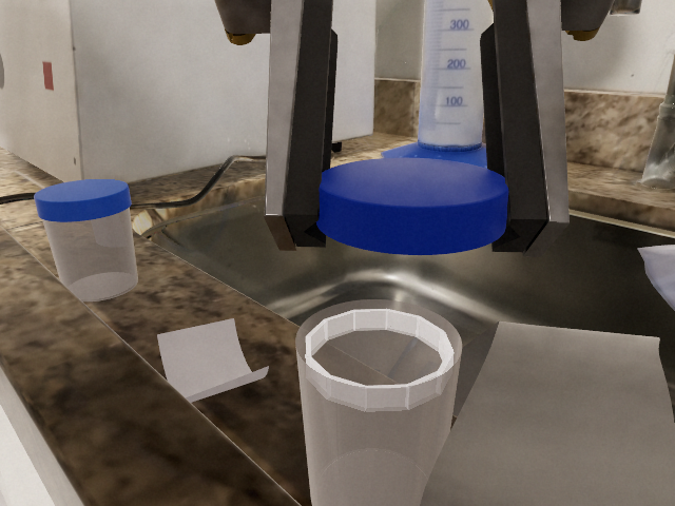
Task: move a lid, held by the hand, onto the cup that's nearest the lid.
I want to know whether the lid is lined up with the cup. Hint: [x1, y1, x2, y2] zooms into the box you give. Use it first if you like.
[230, 50, 590, 410]
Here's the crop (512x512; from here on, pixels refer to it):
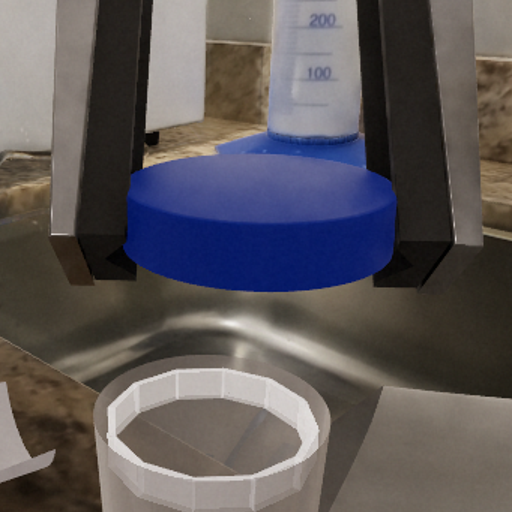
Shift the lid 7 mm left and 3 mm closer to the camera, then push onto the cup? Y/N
Yes. It's already straight, so go ahead.
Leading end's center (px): (254,240)
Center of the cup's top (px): (210,417)
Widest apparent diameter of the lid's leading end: 269 px
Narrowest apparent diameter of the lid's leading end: 88 px
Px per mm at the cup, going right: 5.4
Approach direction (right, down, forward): [0.01, 0.92, 0.38]
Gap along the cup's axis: 34 mm
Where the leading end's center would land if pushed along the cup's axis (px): (247,411)
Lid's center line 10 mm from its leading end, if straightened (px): (257,183)
